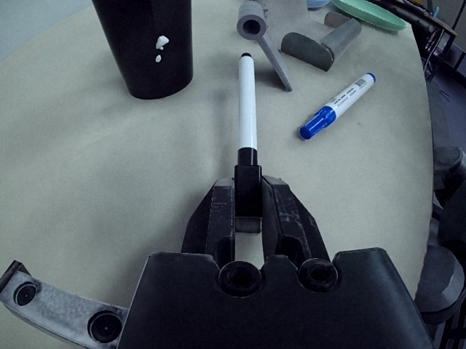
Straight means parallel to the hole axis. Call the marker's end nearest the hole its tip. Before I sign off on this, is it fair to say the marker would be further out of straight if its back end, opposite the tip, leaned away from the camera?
Yes

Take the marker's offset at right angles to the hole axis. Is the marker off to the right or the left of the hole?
It's off to the left.

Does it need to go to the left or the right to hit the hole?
right

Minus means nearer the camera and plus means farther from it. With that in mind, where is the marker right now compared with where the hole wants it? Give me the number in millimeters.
+15.4 mm

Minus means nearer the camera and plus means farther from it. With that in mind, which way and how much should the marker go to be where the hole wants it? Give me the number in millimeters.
-15.4 mm

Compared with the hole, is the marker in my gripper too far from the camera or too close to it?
It's too far from the camera.
